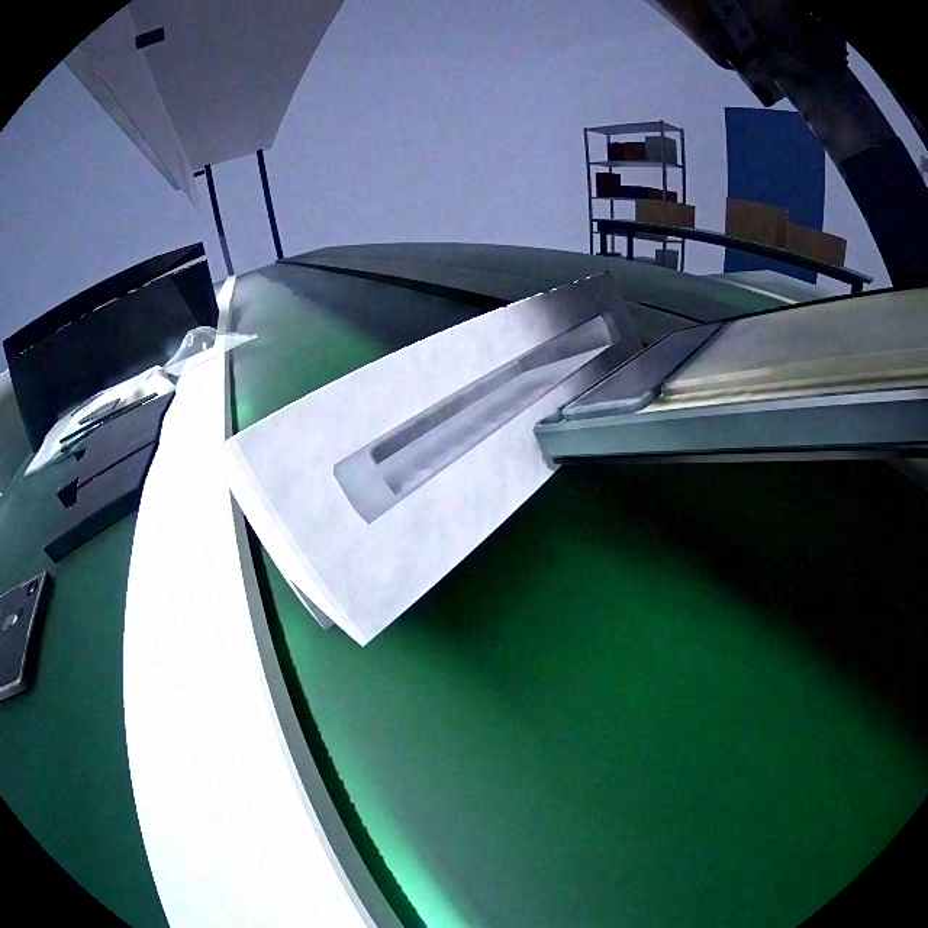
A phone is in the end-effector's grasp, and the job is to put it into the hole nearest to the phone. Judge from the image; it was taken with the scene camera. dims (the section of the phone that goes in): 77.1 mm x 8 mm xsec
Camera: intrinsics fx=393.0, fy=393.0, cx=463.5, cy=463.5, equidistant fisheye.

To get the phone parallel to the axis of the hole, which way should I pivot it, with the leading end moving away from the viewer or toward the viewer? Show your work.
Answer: If it were straight, the phone would be seen about 62° from end-on
It's seen about 57° from end-on
Its rear end leans 62 - 57 = 5° toward the viewer, so its leading end points away from the viewer
Answer: Toward

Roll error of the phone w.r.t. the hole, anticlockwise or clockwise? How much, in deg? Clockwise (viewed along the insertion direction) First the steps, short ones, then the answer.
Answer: Across its leading end, its midline runs from [617, 366] to [627, 394]
Matched to the hole, that would run from [616, 366] to [627, 394]
So it's rolled about 2° clockwise
Answer: Clockwise, 2°

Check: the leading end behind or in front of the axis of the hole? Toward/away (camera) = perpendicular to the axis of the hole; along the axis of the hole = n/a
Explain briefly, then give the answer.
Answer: Leading end at [622, 380], hole at [530, 377]
Gap along the axis ≈ 3.8 mm
Pushed straight in, it lands at [610, 383]
Its miss has a component of 73.5 px away from the viewer
Scale that way ≈ 2.39 px/mm
Offset = 73.5 / 2.39 = 30.8 mm
Answer: Behind

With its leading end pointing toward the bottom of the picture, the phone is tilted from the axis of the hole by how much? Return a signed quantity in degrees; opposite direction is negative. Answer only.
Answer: -2
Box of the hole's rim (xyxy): [367, 314, 613, 499]
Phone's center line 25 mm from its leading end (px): [709, 365]
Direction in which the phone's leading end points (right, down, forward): [-0.54, 0.01, 0.84]
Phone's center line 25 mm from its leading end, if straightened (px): [711, 360]
